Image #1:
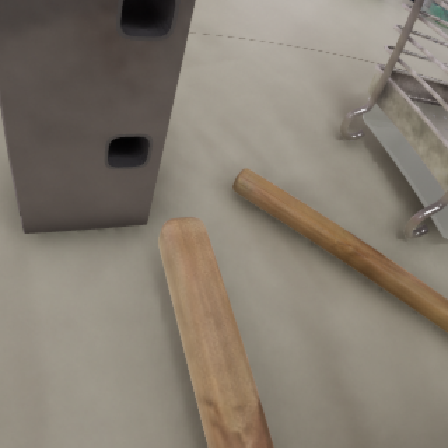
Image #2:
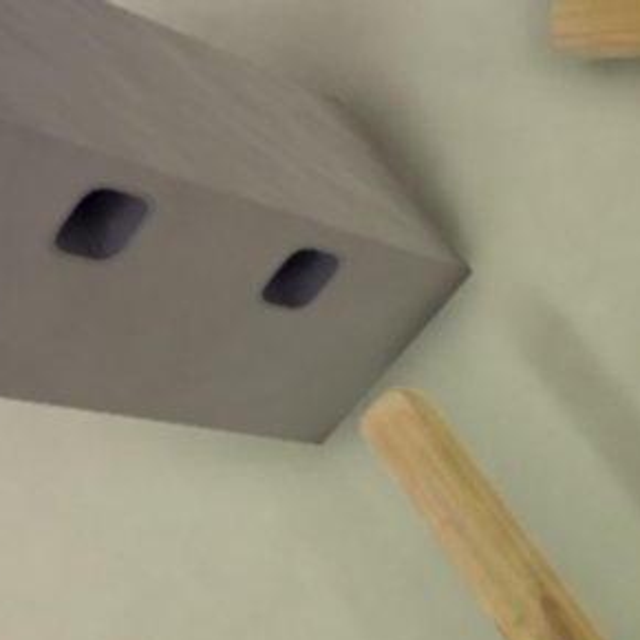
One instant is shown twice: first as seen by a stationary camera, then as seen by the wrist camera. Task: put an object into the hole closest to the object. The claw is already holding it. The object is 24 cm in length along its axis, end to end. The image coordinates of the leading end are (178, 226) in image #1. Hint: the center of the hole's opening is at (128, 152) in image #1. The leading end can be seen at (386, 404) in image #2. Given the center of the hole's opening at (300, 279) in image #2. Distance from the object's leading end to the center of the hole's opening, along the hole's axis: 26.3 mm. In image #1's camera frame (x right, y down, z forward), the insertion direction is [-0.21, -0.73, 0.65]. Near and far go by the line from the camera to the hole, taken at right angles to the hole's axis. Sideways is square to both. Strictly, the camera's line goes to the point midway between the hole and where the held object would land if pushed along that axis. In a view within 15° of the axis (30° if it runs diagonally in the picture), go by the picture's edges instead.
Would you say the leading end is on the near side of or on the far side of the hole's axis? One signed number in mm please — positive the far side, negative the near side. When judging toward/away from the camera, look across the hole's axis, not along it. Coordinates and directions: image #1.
-6
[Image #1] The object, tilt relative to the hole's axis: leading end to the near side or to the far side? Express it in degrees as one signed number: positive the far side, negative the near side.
-2.2
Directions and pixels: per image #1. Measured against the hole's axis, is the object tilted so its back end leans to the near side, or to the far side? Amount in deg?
far side, 2.2°
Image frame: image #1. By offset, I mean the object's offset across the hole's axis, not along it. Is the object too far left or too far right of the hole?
right
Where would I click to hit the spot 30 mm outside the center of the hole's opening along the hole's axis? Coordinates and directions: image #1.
(157, 269)
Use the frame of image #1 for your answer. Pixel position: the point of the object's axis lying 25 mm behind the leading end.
(220, 373)
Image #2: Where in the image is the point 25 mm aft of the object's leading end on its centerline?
(510, 577)
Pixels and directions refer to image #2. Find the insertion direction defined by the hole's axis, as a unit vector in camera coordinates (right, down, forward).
[-0.49, -0.72, 0.49]
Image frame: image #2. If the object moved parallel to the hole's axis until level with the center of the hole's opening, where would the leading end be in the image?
(277, 248)
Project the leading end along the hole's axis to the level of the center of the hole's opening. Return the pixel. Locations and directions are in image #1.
(147, 126)
